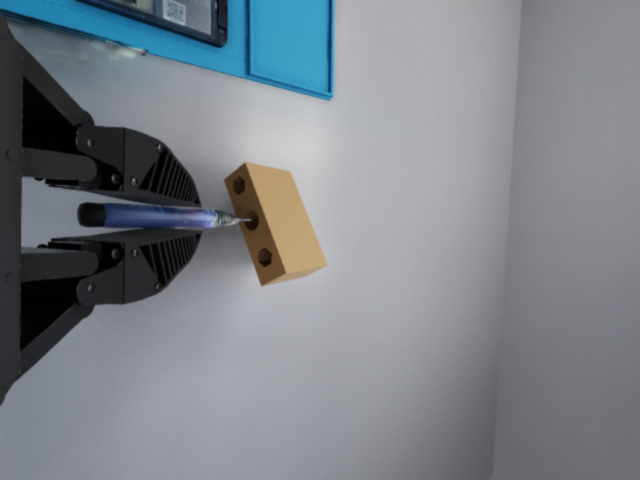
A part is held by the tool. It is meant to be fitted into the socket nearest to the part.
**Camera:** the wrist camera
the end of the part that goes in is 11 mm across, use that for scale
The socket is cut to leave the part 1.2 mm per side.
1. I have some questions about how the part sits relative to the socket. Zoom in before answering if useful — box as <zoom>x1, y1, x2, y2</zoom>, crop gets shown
<zoom>190, 150, 290, 250</zoom>
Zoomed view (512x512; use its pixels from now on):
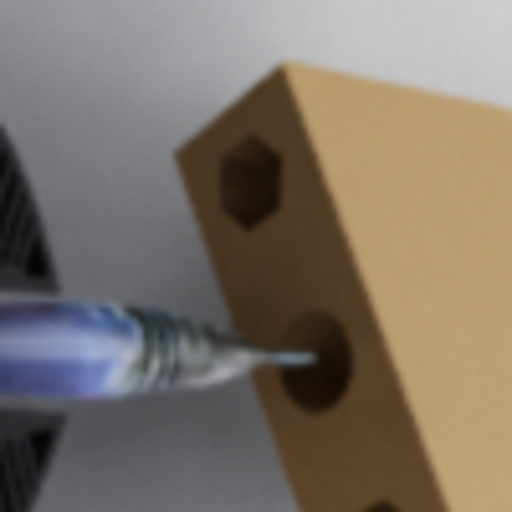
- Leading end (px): (314, 357)
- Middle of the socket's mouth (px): (314, 361)
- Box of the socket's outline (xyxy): [278, 311, 352, 412]
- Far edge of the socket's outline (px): (278, 361)
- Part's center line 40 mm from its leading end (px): (27, 348)
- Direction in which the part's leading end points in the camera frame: [0.65, -0.02, 0.76]
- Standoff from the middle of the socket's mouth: 0.0019 m
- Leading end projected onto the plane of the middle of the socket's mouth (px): (325, 357)

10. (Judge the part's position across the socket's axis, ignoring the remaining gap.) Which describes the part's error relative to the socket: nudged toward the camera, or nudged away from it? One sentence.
It's nudged toward the camera.

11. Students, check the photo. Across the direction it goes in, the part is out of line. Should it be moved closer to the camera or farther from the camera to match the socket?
Farther

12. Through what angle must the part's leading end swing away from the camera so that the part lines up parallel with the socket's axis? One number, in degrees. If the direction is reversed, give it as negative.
7

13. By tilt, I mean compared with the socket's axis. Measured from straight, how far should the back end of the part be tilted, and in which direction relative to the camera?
7°, toward the camera
